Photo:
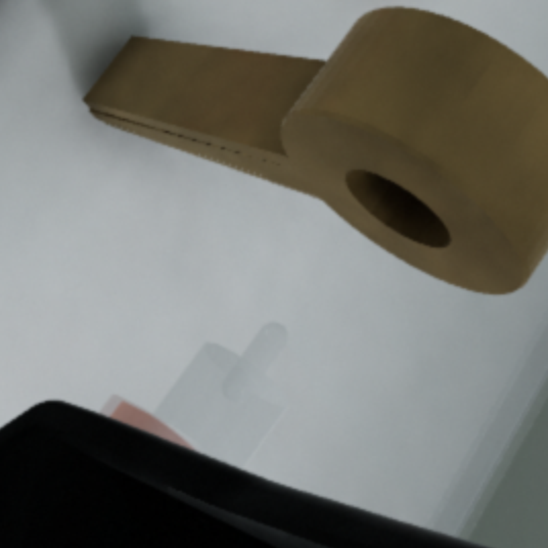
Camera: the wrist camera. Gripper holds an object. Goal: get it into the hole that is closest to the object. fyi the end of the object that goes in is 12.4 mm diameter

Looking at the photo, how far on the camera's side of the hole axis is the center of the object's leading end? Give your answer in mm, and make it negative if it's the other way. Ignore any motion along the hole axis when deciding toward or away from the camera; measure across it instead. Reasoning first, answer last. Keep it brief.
Leading end at (281, 324), hole at (396, 209)
Gap along the axis ≈ 18.8 mm
Pushed straight in, it lands at (369, 202)
Its miss has a component of 9.7 px further from the camera
Scale that way ≈ 2.64 px/mm
Offset = 9.7 / 2.64 = 3.7 mm
So: -3.7
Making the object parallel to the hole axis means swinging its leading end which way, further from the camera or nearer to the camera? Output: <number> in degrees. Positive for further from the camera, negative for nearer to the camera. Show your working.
If it were straight, the object would be seen about 81° from end-on
It's seen about 73° from end-on
Its back end leans 81 - 73 = 8° nearer to the camera, so its leading end points further from the camera
So: -8
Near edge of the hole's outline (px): (410, 192)
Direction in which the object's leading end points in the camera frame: [0.58, -0.77, 0.26]
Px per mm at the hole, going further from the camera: 2.7
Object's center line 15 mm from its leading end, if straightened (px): (209, 425)
